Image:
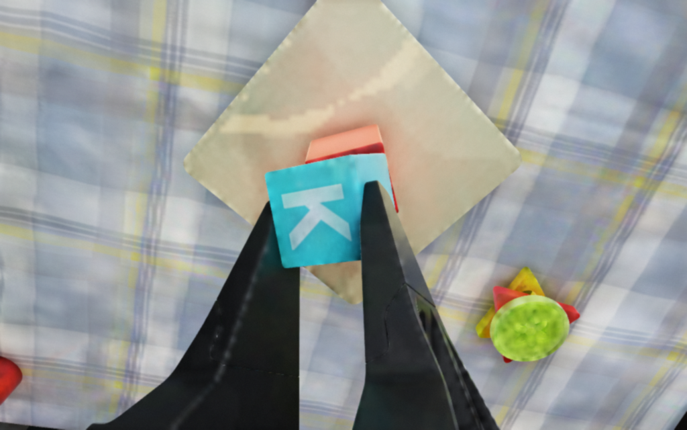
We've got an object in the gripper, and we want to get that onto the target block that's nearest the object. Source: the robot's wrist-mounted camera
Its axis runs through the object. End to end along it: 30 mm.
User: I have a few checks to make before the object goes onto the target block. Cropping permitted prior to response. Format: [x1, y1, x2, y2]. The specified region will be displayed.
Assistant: [260, 60, 490, 290]
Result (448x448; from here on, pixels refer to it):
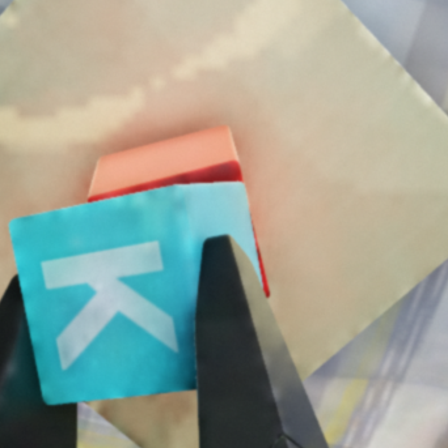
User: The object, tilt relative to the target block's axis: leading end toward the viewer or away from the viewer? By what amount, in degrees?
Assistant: away, 16°
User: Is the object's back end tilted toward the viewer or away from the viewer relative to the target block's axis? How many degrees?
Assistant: toward, 16°
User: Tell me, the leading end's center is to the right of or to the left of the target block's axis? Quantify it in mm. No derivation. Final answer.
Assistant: right, 0.3 mm
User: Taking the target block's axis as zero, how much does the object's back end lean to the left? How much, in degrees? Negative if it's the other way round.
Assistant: 22
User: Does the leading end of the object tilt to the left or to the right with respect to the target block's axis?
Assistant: right
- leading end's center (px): (183, 276)
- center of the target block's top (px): (180, 250)
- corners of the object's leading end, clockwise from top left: (96, 210), (245, 179), (275, 347), (126, 365)
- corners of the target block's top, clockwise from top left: (83, 198), (238, 158), (272, 300), (127, 335)
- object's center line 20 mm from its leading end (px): (136, 291)
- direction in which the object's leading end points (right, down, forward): [0.38, -0.14, 0.91]
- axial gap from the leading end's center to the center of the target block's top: 13.9 mm
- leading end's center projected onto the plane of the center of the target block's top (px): (182, 249)
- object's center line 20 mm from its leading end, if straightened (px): (185, 325)
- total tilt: 27°
